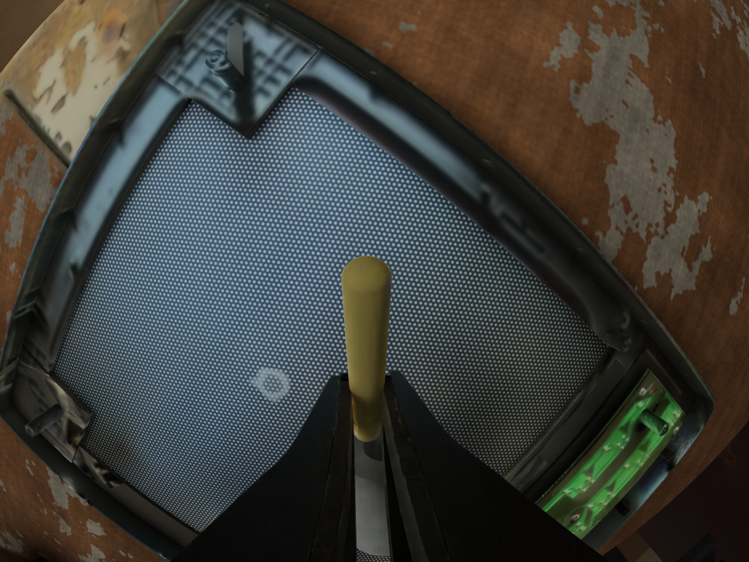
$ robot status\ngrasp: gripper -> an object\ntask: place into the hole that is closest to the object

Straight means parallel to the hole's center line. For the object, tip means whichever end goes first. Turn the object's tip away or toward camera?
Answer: toward

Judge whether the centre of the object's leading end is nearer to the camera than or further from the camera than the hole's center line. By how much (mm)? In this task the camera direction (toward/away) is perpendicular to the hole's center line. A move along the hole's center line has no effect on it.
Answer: further, 0.2 mm

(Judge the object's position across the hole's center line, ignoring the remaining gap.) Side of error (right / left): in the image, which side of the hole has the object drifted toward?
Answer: Left

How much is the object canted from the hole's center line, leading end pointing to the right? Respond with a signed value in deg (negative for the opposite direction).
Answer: -1

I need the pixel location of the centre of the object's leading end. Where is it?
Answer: (366, 431)

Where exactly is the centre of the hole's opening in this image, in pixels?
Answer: (383, 445)

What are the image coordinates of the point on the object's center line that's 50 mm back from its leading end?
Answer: (366, 333)

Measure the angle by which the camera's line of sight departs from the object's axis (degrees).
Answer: 21°

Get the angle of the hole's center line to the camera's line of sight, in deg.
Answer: 43°

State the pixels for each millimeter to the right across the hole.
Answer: 3.3

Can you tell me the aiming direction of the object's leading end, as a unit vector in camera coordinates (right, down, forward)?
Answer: [-0.01, 0.69, 0.72]

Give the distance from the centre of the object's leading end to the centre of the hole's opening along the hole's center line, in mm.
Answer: 5.9 mm

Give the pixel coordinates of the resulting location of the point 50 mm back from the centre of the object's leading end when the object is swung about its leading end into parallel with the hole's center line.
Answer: (362, 272)

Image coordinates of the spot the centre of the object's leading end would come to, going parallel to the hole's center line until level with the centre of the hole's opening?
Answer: (367, 445)
